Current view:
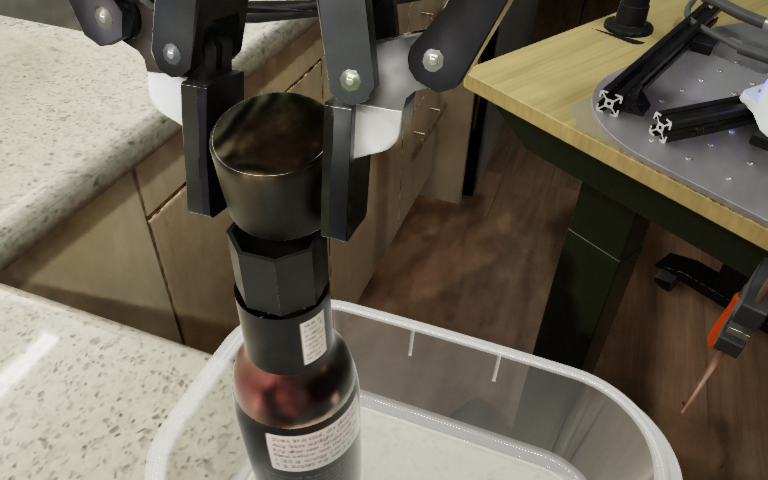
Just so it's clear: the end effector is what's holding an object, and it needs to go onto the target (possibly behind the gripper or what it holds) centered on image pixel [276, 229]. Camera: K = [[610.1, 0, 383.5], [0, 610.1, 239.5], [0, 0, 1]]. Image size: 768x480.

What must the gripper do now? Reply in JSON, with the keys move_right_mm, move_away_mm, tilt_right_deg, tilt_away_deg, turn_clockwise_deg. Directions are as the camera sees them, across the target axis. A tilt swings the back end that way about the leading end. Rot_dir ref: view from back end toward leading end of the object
{"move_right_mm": -4.0, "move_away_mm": -6.5, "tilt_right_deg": 5, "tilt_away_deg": 10, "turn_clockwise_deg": 0}
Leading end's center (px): [286, 196]
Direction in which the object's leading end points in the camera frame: [0.02, 0.62, 0.78]
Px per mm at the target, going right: 3.5
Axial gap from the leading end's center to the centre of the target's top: 6.8 mm
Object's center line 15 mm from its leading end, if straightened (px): [282, 152]
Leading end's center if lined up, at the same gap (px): [274, 210]
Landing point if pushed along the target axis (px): [288, 214]
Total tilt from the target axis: 11 deg
